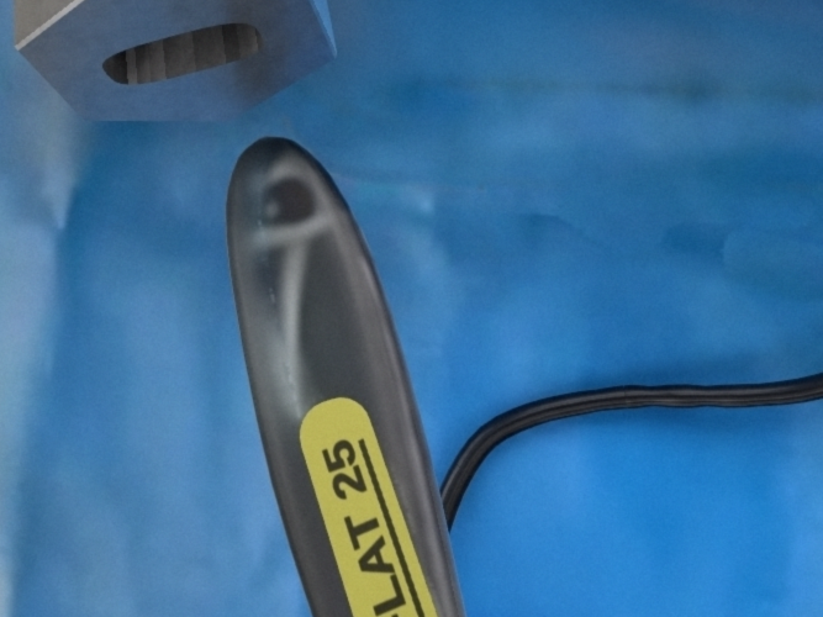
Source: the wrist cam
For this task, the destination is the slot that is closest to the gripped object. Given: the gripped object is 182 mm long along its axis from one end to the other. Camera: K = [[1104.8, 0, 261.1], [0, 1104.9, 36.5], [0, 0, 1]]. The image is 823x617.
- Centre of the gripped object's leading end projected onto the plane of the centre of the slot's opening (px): (261, 119)
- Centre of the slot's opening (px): (183, 54)
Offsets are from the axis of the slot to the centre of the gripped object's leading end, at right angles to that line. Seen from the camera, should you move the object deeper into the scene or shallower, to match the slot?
Shallower
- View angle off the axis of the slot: 59 deg
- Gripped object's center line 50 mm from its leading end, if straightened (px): (316, 500)
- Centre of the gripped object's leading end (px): (264, 139)
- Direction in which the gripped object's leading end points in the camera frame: [-0.23, -0.82, 0.52]
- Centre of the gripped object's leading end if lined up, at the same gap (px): (185, 77)
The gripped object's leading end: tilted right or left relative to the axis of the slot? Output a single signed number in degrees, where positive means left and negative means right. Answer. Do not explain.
6
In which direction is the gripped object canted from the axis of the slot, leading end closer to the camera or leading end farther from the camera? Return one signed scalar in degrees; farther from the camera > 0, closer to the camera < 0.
1
